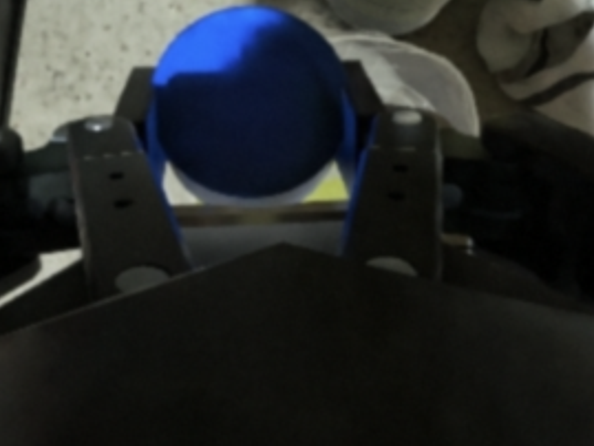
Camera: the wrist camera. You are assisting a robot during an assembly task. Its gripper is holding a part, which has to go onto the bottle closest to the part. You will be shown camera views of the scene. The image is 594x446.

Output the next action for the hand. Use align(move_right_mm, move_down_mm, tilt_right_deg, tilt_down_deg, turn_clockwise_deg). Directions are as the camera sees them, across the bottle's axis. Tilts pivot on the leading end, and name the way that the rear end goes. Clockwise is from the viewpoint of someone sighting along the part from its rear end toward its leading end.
align(25.0, -11.7, 1, 4, 0)
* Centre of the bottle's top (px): (342, 104)
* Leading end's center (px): (250, 130)
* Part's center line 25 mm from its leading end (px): (251, 98)
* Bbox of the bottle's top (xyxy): [276, 41, 407, 169]
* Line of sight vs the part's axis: 15°
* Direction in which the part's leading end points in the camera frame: [-0.04, 0.36, 0.93]
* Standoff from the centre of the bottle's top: 22.2 mm
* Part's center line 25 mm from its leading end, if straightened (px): (252, 106)
